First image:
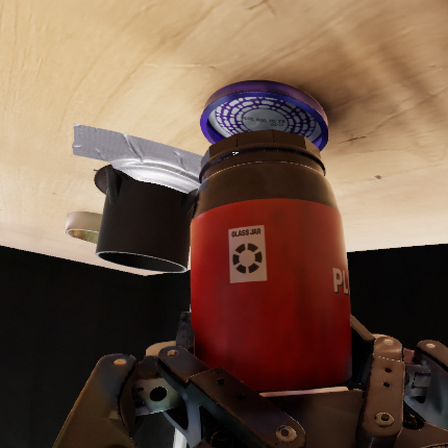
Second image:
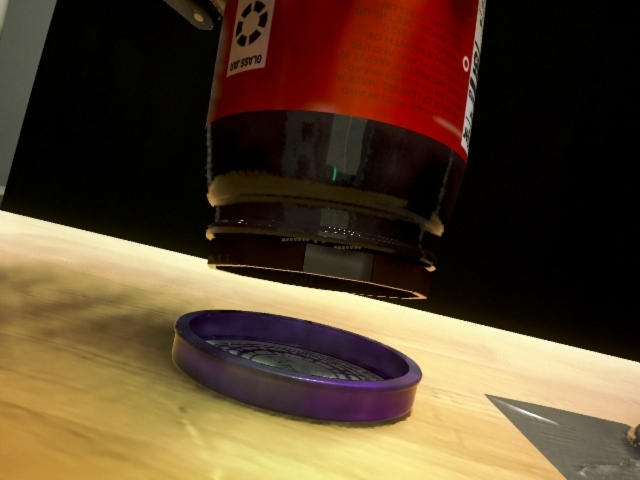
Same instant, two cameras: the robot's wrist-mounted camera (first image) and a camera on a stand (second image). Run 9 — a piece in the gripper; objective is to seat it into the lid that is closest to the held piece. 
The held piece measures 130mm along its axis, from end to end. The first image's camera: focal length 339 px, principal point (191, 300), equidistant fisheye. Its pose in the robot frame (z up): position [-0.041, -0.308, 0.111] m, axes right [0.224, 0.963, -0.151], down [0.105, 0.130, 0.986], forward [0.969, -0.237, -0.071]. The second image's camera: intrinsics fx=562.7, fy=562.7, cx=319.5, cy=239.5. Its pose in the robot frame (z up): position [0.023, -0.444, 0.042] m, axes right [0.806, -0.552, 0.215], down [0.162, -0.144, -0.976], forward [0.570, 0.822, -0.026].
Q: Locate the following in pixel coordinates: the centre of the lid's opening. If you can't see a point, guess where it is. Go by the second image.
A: (300, 343)
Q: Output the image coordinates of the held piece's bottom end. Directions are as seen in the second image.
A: (316, 284)
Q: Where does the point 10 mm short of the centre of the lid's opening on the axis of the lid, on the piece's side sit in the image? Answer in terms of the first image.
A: (262, 148)
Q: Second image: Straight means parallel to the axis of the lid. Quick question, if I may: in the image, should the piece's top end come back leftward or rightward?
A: It should come back 4.4° rightward.
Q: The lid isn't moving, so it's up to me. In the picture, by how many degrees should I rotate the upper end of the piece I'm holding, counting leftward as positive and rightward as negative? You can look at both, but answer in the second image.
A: -4.4°
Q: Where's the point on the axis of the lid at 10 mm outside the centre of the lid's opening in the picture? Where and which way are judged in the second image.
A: (308, 307)
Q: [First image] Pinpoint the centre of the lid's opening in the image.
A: (263, 133)
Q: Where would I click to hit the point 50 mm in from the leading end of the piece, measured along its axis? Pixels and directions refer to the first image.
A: (268, 257)
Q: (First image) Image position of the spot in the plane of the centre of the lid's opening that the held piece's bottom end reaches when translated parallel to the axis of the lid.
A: (263, 133)
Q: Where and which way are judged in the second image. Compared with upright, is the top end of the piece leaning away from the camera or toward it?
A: away
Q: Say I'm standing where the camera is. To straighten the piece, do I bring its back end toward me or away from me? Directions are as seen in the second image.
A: Toward
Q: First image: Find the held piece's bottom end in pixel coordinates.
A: (260, 160)
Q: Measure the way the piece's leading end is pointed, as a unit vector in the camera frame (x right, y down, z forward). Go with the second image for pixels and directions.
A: [-0.14, 0.98, -0.12]
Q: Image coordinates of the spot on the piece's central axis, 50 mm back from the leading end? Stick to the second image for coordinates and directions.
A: (341, 107)
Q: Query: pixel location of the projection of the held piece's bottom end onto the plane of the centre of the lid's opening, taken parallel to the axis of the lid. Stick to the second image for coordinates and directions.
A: (303, 343)
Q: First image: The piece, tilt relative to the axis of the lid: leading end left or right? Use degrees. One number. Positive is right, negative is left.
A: -9.7
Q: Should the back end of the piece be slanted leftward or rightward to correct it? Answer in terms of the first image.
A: It should be slanted leftward.
